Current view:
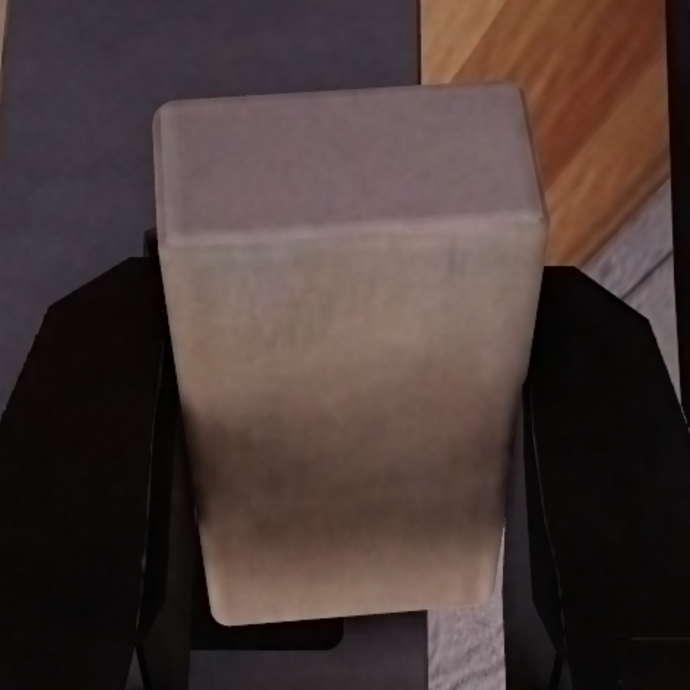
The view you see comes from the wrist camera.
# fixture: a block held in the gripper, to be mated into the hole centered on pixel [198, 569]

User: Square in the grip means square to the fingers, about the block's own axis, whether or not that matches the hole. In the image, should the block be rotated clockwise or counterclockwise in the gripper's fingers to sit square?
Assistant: clockwise
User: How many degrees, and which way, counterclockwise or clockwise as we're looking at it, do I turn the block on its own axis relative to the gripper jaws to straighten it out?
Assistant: 5 degrees clockwise
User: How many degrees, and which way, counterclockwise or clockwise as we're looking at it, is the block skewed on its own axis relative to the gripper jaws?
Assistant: 5 degrees counterclockwise
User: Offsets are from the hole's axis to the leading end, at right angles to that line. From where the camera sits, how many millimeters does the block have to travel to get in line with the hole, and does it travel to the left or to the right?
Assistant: 16 mm, to the left
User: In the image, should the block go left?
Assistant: Yes
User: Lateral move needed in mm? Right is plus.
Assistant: -16 mm
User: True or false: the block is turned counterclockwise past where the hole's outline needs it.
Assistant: True
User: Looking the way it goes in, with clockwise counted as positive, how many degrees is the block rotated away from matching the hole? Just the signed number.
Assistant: -5
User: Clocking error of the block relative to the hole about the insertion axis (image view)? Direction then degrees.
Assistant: CCW 5 deg
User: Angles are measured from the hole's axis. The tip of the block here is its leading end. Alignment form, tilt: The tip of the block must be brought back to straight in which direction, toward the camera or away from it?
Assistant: The tip must be brought back 10° away from the camera.
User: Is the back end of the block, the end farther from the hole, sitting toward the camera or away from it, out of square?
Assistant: Away from it
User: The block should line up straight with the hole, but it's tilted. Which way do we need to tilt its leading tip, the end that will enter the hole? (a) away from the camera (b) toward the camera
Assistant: a
